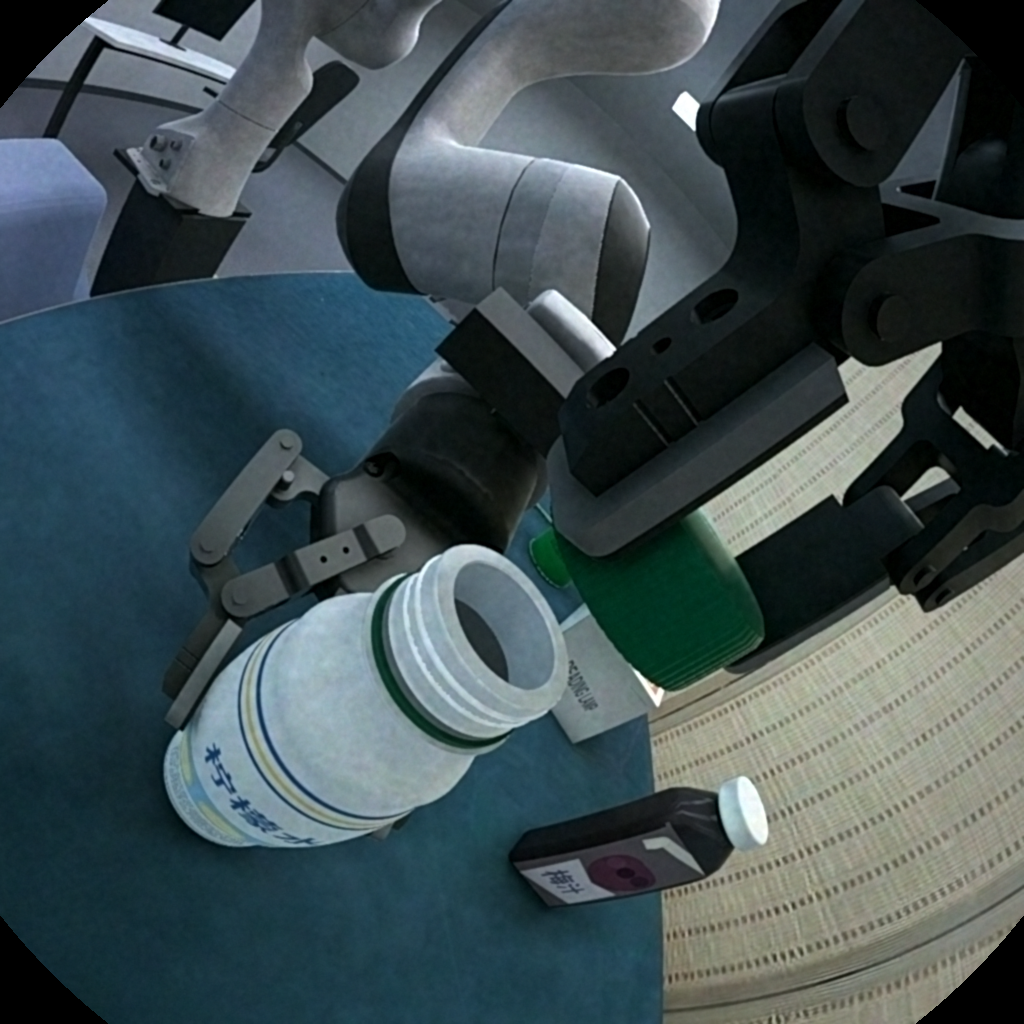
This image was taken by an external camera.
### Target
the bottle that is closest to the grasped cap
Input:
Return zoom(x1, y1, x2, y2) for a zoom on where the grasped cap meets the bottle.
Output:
zoom(430, 410, 860, 840)
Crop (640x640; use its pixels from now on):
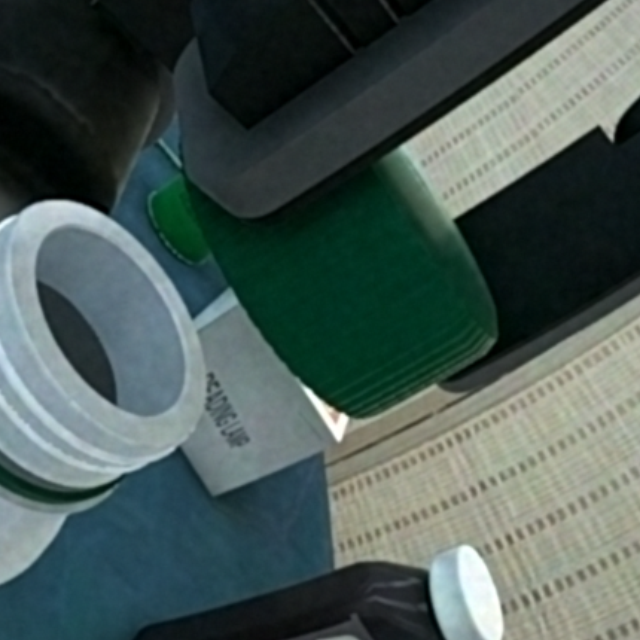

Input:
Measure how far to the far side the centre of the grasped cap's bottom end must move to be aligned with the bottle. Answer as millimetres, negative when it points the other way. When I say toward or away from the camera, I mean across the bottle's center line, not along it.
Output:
-8.2

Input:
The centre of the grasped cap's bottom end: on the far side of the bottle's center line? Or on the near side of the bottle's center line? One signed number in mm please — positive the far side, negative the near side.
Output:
8.2

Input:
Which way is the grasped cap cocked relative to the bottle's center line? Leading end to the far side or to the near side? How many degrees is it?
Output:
0°

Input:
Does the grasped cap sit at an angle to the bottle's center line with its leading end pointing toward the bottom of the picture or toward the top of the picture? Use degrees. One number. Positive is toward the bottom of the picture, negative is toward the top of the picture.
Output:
0

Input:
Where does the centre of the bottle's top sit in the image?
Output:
[118, 316]

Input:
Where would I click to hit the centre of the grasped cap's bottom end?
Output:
[292, 260]

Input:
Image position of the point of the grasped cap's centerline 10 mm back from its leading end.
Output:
[362, 215]

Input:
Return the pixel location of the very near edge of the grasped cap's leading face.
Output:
[239, 304]

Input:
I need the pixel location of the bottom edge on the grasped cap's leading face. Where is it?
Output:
[381, 404]

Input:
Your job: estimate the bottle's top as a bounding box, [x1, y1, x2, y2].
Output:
[6, 198, 209, 447]

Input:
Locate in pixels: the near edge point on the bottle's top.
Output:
[36, 359]

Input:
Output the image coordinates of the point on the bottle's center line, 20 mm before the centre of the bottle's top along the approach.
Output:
[251, 230]

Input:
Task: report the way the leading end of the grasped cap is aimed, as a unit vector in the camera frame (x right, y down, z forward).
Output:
[-0.72, 0.56, 0.40]

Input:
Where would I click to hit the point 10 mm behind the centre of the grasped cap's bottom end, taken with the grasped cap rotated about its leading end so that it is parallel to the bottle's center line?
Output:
[362, 214]

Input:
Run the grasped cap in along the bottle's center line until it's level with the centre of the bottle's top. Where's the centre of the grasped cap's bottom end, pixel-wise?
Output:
[170, 336]

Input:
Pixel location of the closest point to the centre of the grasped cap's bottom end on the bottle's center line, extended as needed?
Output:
[247, 232]
